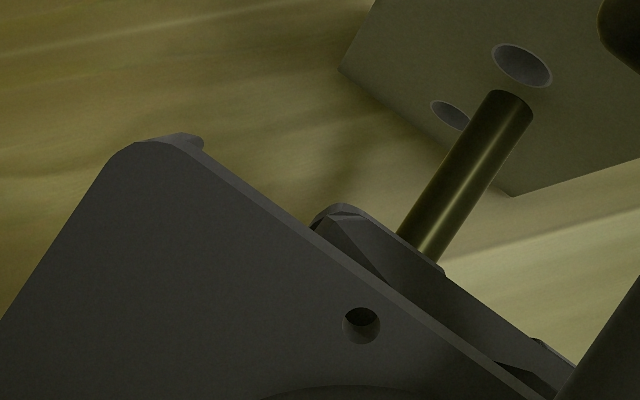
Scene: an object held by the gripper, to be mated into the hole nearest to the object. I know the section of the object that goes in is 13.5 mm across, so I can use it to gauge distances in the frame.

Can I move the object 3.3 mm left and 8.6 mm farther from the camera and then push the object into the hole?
No. That move goes the wrong way. Shift the object 3.3 mm left and 8.6 mm closer to the camera. Then slide it straight in.
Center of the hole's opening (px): (521, 66)
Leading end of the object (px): (511, 104)
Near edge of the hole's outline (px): (529, 52)
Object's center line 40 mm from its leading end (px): (431, 228)
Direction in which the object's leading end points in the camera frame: [0.56, -0.80, 0.21]

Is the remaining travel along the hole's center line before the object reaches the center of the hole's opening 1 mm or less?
No
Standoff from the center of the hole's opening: 6.3 mm
